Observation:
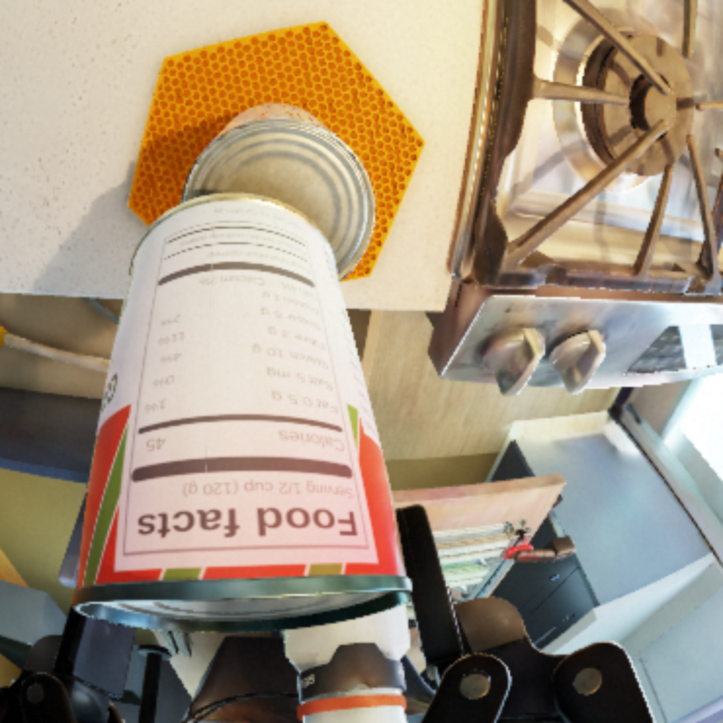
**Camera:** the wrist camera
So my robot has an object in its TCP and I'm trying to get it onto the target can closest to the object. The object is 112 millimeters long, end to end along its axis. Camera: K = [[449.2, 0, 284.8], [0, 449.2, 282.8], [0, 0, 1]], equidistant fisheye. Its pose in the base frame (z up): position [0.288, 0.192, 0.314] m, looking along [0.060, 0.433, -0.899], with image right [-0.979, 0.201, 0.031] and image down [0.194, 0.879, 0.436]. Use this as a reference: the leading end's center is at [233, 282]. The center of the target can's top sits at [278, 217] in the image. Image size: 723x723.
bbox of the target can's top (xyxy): [181, 117, 375, 304]
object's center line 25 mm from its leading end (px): [233, 333]
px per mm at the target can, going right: 2.7
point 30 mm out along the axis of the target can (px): [279, 246]
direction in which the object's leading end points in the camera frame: [-0.09, -0.66, 0.74]
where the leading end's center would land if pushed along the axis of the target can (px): [235, 268]
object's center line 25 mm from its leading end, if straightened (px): [227, 317]
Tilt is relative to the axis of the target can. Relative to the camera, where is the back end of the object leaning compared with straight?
Away from the camera
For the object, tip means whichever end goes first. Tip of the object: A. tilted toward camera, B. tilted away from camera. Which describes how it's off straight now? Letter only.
A
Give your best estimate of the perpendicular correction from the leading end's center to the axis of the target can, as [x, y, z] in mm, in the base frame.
[-20.4, -16.7, 0.0]
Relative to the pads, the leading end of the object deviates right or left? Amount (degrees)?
0°
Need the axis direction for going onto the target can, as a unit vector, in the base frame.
[0.00, 0.00, -1.00]
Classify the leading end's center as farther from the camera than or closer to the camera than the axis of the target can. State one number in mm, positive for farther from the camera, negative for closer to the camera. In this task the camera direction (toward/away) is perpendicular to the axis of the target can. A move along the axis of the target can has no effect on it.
+22
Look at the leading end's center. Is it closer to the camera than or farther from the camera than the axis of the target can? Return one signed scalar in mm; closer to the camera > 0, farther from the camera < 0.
-22
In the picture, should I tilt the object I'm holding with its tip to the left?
No
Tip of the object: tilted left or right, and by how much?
Left by 5°
